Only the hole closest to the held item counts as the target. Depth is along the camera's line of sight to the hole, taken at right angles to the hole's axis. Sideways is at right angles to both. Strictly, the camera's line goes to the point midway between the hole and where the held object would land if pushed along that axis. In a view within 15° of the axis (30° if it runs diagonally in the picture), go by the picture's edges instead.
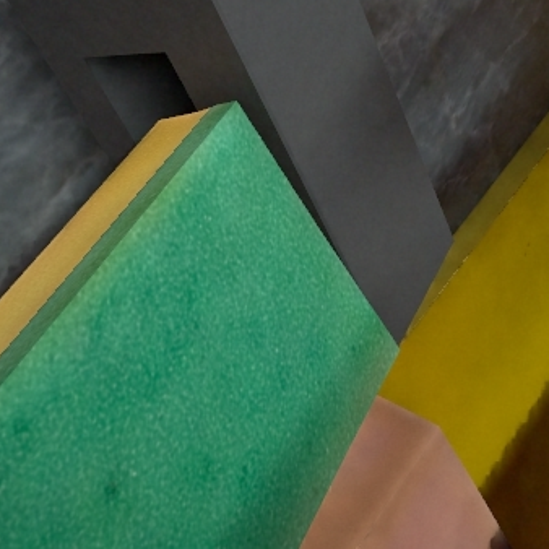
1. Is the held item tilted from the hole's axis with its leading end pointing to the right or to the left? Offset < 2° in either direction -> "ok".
ok
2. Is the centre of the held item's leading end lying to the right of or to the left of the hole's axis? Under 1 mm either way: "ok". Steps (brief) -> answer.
Leading end at [285, 236], hole at [198, 184]
Gap along the axis ≈ 3.4 mm
Pushed straight in, it lands at [293, 225]
Its miss has a component of 100.2 px to the right
Scale that way ≈ 4.67 px/mm
Offset = 100.2 / 4.67 = 21.5 mm
Final answer: Right
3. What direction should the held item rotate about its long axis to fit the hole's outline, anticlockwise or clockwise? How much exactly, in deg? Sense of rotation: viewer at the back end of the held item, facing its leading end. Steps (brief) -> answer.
Across its leading end, its midline runs from [197, 108] to [361, 347]
Matched to the hole, that would run from [218, 105] to [340, 344]
So it's rolled about 10° anticlockwise
Final answer: 10° clockwise
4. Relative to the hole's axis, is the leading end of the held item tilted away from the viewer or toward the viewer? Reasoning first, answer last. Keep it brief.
Leading end at [285, 236]
50 mm back along its center line: [152, 435]
If it were straight, that would be at [149, 437]
The difference has a component of 3.1 px toward the viewer
At about 1.73 px/mm, that's 3.1 / 1.73 = 1.8 mm
Its back end leans asin(1.8 / 50) = 2° that way, so its leading end points away from the viewer
Final answer: Away
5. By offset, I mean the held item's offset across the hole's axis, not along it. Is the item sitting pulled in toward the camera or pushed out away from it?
Pulled in toward the camera, 9.8 mm.
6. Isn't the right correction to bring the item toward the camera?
No
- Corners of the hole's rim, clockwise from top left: [82, 56], [165, 52], [301, 300], [223, 286]
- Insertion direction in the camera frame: [0.50, -0.66, 0.56]
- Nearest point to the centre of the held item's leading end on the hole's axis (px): [189, 195]
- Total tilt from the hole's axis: 2°
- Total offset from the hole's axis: 23.6 mm
